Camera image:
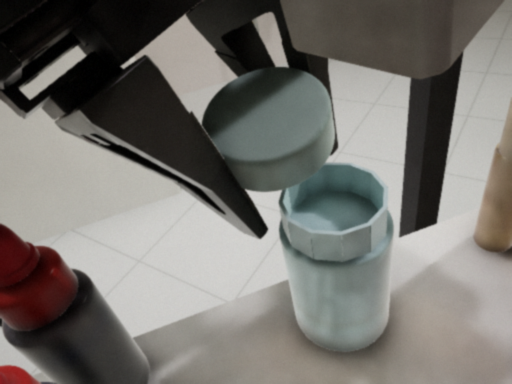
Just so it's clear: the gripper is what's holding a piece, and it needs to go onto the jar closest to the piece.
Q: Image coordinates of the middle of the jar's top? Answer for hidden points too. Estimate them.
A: (332, 194)

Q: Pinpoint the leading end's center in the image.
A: (273, 142)

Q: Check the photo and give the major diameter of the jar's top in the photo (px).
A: 109 px

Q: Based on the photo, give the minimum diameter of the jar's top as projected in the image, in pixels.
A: 72 px

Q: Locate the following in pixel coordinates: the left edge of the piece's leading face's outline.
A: (215, 153)

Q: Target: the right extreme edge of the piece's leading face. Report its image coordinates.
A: (334, 131)

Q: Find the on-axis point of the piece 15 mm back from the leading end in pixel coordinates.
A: (263, 112)

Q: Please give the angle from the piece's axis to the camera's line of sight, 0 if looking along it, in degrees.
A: 42°

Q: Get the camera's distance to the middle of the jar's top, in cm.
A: 13.9 cm

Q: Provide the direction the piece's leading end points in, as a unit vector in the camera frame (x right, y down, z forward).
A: [0.24, 0.54, 0.81]

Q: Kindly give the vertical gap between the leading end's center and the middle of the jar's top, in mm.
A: 13.5 mm

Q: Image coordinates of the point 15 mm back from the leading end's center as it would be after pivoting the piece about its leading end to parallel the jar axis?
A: (266, 104)

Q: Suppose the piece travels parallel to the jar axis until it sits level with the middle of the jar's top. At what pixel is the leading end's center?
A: (279, 173)

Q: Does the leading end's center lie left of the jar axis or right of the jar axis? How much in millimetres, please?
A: Left, 17.5 mm

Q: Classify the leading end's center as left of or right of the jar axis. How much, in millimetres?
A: Left, 17.5 mm

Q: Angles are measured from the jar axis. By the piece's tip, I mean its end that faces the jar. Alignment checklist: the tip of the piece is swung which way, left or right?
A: right

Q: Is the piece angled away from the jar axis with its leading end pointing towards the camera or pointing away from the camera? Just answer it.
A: Away

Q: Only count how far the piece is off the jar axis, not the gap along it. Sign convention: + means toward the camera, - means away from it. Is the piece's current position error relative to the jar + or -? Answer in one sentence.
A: The error is -.
